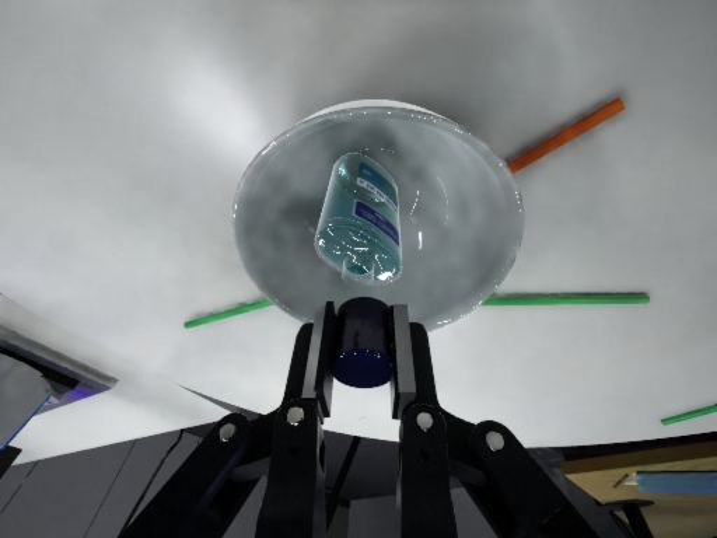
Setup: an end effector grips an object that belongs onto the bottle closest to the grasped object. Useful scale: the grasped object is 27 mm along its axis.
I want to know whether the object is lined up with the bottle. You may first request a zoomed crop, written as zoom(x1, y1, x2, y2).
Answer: zoom(280, 220, 470, 410)
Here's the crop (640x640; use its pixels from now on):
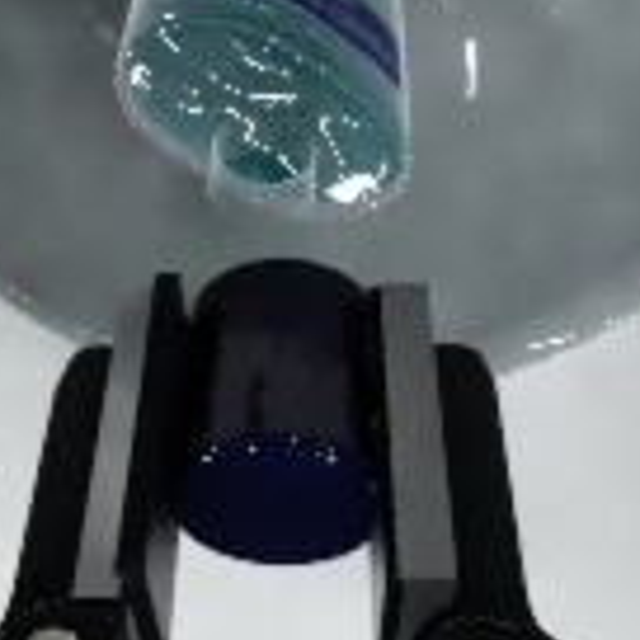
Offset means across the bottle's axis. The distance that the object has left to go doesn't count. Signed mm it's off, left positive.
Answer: -5 mm
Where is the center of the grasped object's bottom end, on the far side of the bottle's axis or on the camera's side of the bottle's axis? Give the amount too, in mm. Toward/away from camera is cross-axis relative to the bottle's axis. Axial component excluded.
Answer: 0 mm
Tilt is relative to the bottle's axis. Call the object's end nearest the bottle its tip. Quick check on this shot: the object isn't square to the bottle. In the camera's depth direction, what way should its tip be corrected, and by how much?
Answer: Toward the camera, 4°
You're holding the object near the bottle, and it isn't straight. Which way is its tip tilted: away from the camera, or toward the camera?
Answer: away
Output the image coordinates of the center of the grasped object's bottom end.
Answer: [284, 323]
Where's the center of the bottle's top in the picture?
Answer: [263, 148]
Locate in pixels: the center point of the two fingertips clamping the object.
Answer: [282, 333]
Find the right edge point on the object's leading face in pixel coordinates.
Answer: [378, 329]
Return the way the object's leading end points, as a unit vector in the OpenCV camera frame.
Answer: [0.04, -0.64, 0.77]
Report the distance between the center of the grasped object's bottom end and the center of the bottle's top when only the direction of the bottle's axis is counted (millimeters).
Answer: 32 mm
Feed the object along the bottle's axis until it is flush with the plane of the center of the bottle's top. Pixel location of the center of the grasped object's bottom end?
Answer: [294, 151]
